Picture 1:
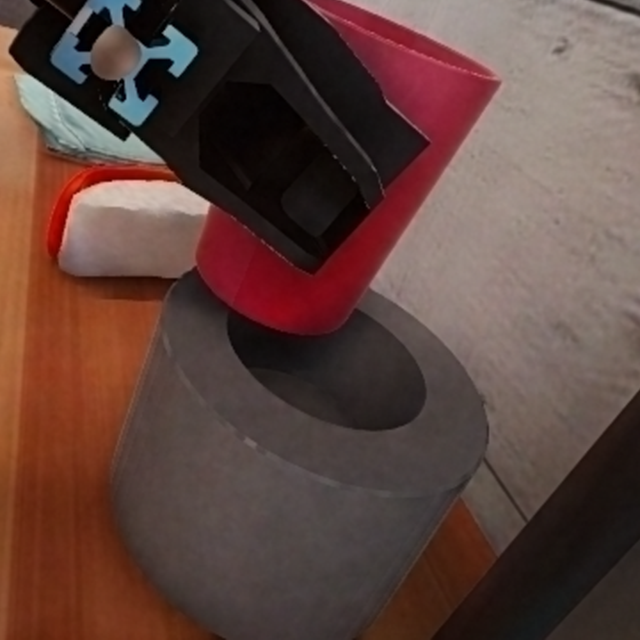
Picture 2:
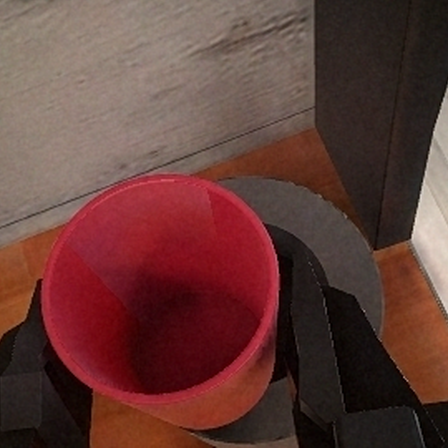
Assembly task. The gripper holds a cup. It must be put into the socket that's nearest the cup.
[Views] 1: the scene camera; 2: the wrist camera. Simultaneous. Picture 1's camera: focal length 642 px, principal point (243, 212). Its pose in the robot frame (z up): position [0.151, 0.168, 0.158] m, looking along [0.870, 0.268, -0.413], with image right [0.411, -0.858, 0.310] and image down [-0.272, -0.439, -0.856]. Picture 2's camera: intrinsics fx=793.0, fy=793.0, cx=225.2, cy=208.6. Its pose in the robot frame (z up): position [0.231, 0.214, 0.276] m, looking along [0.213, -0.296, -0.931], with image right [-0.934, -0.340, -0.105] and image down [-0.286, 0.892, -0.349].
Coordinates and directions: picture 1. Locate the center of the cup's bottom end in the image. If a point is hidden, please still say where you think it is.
(270, 282)
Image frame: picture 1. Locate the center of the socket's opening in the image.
(326, 349)
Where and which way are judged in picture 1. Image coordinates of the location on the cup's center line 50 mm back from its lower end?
(378, 54)
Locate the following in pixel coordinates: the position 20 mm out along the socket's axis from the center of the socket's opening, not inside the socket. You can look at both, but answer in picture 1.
(366, 265)
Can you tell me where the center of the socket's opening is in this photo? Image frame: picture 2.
(245, 301)
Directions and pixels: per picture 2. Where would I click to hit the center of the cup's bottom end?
(202, 355)
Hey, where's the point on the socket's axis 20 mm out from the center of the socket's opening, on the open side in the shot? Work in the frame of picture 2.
(238, 279)
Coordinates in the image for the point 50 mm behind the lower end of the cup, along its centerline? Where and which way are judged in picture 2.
(163, 290)
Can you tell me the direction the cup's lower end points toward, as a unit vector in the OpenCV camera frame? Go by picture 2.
[0.11, 0.40, 0.91]
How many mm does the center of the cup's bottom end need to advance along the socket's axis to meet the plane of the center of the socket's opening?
4.6 mm
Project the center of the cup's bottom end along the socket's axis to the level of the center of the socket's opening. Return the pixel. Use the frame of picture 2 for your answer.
(205, 358)
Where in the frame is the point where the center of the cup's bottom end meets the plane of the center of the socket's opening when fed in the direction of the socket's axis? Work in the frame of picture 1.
(263, 300)
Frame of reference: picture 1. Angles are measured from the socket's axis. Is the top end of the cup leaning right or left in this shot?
Right.
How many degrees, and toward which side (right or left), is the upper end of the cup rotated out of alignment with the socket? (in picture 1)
3° to the right
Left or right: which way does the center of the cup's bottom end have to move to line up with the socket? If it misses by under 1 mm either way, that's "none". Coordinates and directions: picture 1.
right
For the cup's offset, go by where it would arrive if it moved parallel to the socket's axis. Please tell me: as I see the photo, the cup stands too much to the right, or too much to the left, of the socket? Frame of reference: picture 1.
Too much to the left
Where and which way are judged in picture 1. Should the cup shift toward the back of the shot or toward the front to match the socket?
Toward the front
